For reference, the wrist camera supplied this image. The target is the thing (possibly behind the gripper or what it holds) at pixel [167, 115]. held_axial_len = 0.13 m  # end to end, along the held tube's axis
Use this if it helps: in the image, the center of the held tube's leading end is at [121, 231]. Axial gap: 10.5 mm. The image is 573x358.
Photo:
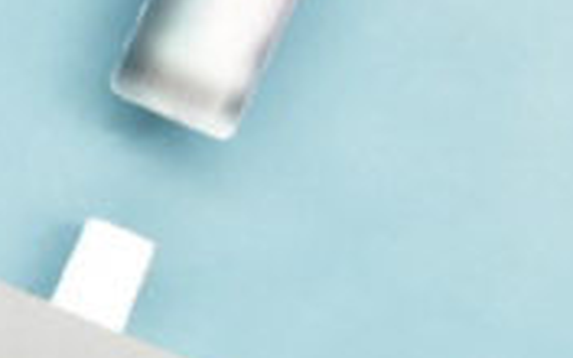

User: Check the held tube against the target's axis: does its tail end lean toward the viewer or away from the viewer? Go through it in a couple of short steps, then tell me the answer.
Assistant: Leading end at [121, 231]
10 mm back along its center line: [75, 340]
If it were straight, that would be at [73, 337]
The difference has a component of 2.4 px toward the viewer
At about 1.63 px/mm, that's 2.4 / 1.63 = 1.5 mm
Its tail end leans asin(1.5 / 10) = 9° that way, so its leading end points away from the viewer
=> Toward

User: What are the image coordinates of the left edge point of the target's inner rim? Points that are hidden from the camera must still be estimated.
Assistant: [116, 92]

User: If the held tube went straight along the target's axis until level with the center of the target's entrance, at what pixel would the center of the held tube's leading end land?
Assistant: [174, 117]
